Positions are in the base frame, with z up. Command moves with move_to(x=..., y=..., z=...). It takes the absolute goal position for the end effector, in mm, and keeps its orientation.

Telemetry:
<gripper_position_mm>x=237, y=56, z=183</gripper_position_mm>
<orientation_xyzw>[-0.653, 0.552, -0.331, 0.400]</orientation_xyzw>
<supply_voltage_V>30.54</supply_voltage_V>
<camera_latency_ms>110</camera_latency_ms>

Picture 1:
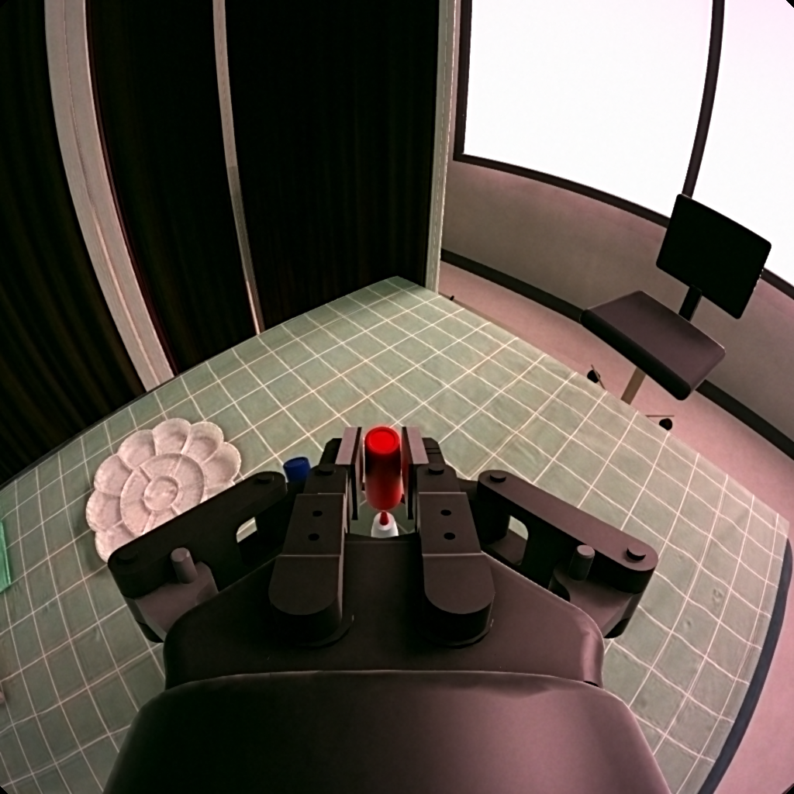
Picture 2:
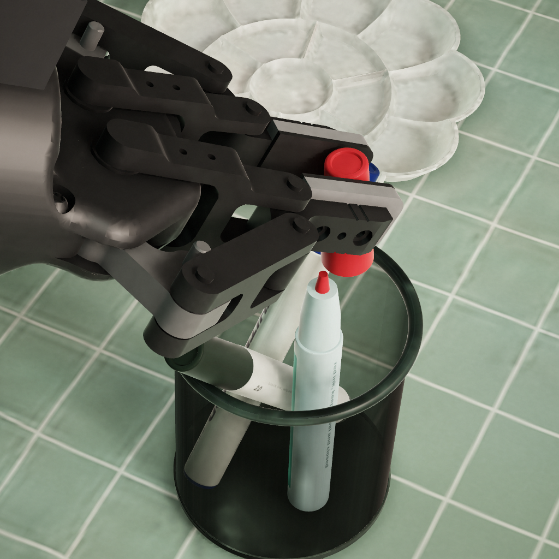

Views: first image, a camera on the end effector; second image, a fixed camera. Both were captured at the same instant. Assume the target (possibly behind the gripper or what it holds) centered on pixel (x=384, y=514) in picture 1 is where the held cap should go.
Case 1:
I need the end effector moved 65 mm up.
move_to(x=237, y=56, z=248)

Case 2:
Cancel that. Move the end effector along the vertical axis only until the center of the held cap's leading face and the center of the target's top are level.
move_to(x=237, y=56, z=178)
